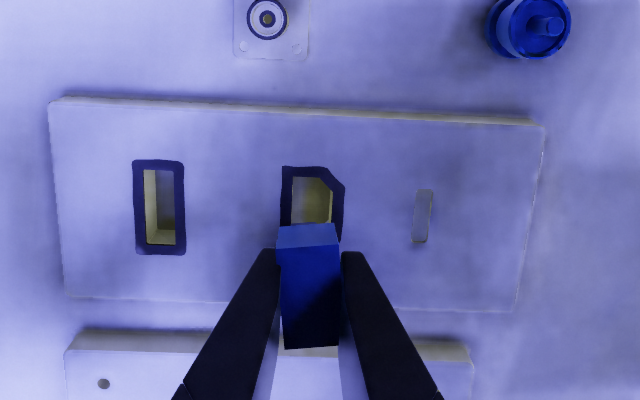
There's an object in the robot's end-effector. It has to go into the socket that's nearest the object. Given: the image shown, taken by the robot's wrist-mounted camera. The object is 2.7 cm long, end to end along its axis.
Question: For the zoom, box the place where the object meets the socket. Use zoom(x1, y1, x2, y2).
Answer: zoom(180, 100, 450, 370)
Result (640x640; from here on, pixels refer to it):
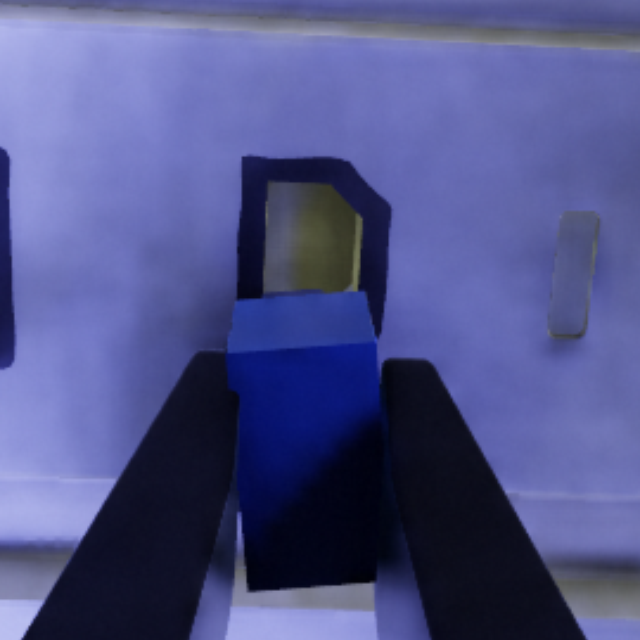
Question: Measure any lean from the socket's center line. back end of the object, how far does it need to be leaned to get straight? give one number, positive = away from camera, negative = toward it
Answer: +5°
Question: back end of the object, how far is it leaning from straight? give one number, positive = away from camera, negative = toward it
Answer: -5°
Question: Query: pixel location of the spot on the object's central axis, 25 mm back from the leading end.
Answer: [310, 462]
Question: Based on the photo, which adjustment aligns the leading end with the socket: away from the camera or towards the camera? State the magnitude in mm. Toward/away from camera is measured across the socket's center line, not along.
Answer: Towards, 8.7 mm
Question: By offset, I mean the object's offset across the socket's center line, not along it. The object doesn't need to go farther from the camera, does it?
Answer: No, it doesn't.
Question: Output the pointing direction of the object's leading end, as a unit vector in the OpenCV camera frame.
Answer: [-0.03, -0.21, 0.98]
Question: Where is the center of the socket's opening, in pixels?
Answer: [312, 269]
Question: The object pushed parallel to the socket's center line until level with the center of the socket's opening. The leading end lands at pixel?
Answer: [307, 347]
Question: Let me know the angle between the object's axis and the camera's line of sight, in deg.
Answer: 18°
